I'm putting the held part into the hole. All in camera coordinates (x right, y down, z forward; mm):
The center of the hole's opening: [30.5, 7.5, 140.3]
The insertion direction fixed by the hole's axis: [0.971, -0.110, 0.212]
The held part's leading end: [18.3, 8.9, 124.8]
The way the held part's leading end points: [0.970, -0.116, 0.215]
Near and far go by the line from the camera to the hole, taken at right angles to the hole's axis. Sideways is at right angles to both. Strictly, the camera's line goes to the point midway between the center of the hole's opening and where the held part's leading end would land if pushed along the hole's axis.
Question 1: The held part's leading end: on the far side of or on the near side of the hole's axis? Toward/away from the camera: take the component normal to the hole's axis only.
Near side
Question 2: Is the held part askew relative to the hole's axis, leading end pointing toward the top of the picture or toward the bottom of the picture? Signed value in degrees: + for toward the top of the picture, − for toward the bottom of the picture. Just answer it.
0
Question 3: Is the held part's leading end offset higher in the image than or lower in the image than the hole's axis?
Lower
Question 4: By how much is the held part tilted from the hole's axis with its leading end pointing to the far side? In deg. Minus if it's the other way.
0
